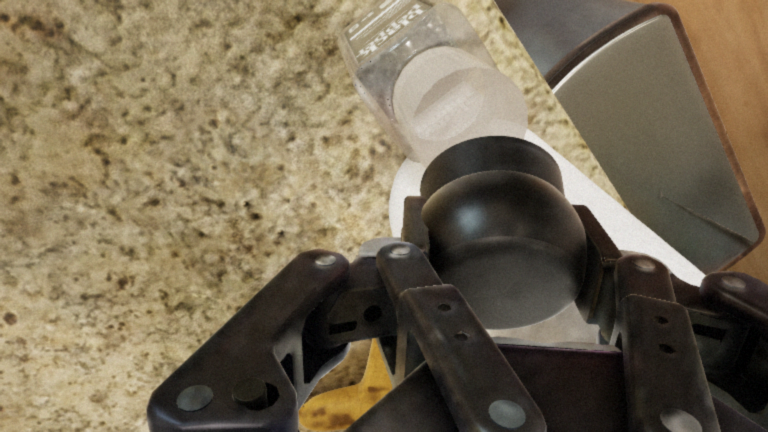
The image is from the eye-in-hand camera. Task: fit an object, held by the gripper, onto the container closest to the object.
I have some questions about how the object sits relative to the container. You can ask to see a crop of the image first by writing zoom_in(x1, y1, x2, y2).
zoom_in(250, 0, 670, 420)
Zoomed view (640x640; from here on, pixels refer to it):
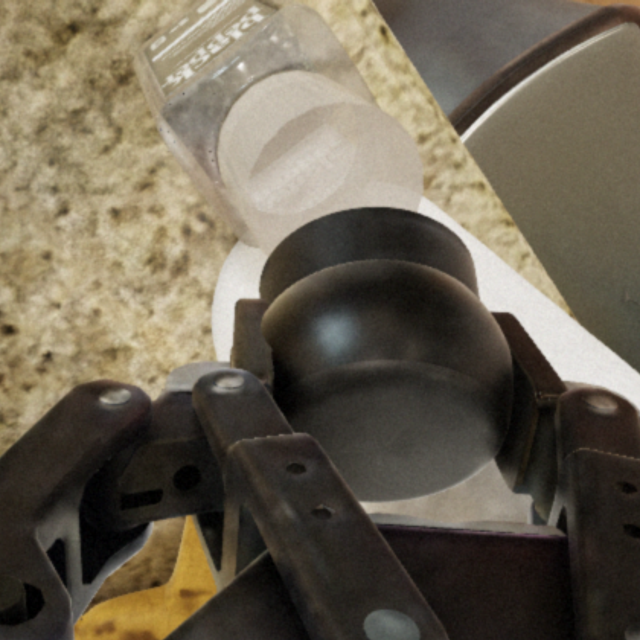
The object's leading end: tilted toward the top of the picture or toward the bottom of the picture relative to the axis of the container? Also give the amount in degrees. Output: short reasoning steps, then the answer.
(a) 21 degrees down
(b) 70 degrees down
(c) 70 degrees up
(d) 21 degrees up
Leading end at (365, 288)
30 mm back along its center line: (374, 394)
If it were straight, that would be at (415, 352)
The difference has a component of 47.6 px toward the bottom of the picture
At about 4.43 px/mm, that's 47.6 / 4.43 = 10.7 mm
Its rear end leans asin(10.7 / 30) = 21° that way, so its leading end points toward the top of the picture
So: d
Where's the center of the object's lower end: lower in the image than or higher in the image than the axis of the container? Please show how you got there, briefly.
Leading end at (365, 288), container at (335, 195)
Gap along the axis ≈ 12.3 mm
Pushed straight on, it lands at (348, 267)
Its miss has a component of 73.0 px toward the bottom of the picture
Scale that way ≈ 4.06 px/mm
Offset = 73.0 / 4.06 = 18.0 mm
So: lower
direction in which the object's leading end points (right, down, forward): [0.07, -0.75, 0.66]
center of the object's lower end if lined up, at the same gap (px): (352, 212)
